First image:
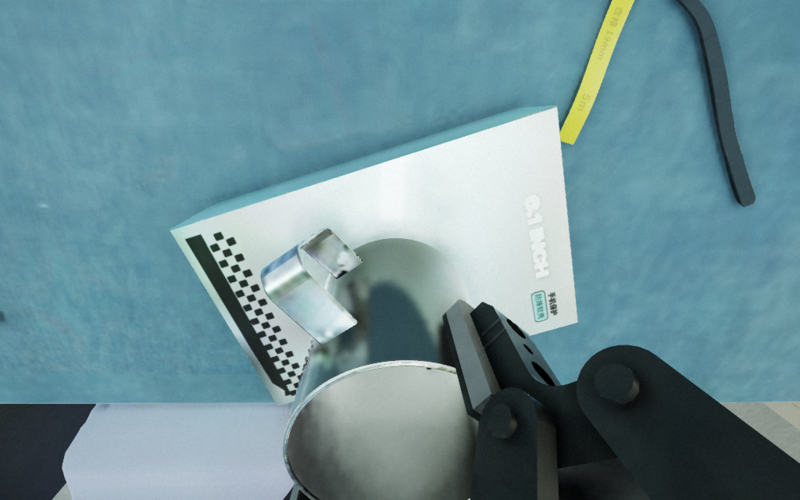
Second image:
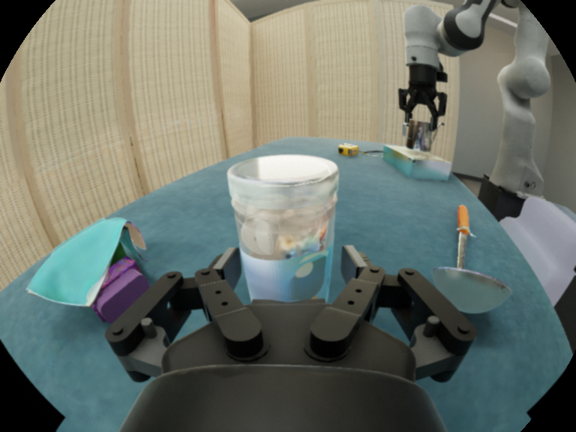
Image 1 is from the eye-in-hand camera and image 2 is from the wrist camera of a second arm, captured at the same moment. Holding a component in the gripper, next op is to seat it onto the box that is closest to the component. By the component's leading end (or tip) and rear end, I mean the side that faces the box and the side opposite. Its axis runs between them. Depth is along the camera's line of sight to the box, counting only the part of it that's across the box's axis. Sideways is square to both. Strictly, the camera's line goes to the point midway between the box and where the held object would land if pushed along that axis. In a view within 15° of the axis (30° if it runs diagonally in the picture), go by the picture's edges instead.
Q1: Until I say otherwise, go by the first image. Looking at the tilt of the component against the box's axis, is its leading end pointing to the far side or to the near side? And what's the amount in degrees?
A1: 0.3° to the near side
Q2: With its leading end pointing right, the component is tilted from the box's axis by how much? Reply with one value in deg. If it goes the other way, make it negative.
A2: 0.8
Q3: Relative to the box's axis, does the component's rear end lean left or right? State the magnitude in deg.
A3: 0.8° left
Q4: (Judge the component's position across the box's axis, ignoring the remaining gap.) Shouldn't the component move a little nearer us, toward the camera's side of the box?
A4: Yes
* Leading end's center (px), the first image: (394, 302)
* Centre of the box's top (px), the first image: (394, 281)
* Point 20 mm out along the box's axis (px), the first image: (396, 301)
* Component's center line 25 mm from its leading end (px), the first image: (396, 333)
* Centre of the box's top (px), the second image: (415, 152)
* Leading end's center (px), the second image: (418, 149)
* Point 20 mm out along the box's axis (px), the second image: (416, 145)
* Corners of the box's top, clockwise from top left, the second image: (383, 144), (417, 147), (451, 163), (412, 159)
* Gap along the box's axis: 10 mm
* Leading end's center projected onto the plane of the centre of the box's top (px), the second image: (417, 152)
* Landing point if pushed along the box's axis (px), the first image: (393, 292)
